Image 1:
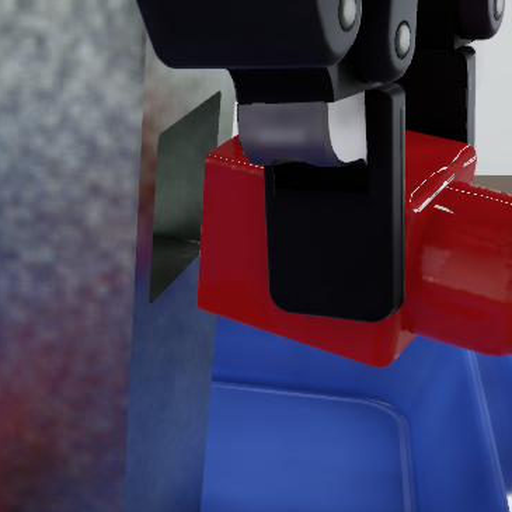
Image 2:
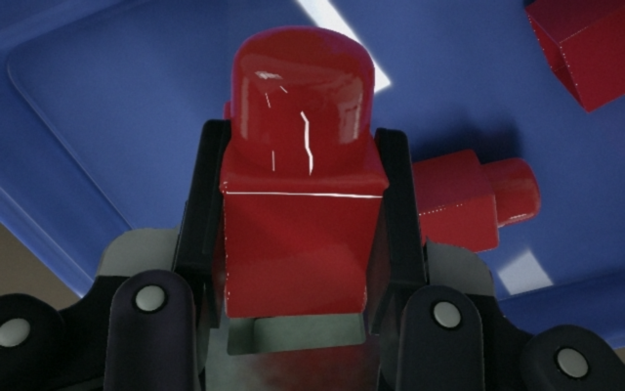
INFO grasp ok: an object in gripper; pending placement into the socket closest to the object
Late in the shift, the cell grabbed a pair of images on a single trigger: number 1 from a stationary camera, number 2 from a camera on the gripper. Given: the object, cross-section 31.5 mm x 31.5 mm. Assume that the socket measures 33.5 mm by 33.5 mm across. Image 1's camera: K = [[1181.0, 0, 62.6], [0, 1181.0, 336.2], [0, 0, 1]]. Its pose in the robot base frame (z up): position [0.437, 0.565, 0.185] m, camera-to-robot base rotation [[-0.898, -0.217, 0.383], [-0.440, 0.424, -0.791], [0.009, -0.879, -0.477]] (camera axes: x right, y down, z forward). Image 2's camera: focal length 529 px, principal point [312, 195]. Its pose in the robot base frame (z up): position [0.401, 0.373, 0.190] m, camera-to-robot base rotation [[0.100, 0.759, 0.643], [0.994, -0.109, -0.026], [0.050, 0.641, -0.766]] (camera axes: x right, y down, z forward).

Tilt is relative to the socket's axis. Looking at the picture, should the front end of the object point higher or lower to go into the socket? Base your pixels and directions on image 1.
lower

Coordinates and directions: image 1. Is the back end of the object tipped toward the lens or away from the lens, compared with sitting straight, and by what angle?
Toward the lens, 9°

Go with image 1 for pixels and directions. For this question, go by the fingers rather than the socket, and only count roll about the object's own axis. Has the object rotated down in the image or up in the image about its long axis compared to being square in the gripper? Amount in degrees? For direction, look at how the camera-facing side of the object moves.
6° down

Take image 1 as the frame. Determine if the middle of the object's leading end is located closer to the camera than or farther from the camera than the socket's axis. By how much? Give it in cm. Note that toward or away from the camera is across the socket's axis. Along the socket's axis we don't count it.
0.05 cm closer

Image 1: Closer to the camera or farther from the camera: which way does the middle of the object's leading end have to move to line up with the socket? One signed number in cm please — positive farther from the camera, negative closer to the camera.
0.05

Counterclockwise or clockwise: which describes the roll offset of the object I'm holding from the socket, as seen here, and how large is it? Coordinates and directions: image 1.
Counterclockwise, 4°.

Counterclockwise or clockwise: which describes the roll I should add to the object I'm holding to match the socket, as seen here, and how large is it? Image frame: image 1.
Clockwise, 4°.

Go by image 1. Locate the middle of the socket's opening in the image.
[186, 194]

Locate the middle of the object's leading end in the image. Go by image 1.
[242, 204]

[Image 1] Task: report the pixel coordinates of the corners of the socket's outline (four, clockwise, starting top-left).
[158, 135], [221, 88], [209, 244], [148, 306]

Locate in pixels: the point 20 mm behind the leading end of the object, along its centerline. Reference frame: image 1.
[340, 231]

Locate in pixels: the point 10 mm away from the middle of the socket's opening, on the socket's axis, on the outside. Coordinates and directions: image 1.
[235, 203]

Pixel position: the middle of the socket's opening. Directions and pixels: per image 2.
[295, 294]

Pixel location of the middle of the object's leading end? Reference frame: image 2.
[291, 265]

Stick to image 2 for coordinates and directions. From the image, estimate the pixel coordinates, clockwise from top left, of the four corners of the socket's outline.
[236, 253], [353, 242], [366, 343], [226, 356]

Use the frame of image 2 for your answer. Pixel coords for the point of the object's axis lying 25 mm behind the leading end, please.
[296, 184]

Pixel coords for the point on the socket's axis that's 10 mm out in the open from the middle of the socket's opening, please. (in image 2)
[290, 268]

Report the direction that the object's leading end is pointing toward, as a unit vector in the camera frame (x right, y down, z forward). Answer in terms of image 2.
[-0.07, 0.78, 0.63]

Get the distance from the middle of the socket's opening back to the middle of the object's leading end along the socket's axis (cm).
1.14

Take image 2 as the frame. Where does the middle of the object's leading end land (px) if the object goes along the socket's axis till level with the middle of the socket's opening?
[297, 294]

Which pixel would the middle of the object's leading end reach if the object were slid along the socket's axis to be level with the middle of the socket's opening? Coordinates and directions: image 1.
[185, 194]
